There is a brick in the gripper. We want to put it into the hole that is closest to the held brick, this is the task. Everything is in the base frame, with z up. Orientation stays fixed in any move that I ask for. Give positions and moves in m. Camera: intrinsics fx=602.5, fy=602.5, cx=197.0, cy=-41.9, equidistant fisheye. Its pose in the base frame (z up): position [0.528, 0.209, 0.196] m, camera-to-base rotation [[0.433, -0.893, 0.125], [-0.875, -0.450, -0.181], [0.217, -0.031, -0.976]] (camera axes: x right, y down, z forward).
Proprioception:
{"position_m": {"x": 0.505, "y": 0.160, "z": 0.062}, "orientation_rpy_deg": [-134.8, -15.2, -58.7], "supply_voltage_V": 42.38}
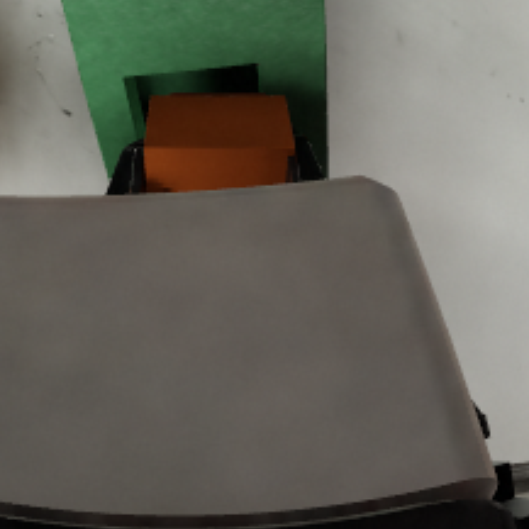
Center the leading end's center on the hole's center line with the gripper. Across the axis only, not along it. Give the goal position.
{"x": 0.503, "y": 0.164, "z": 0.061}
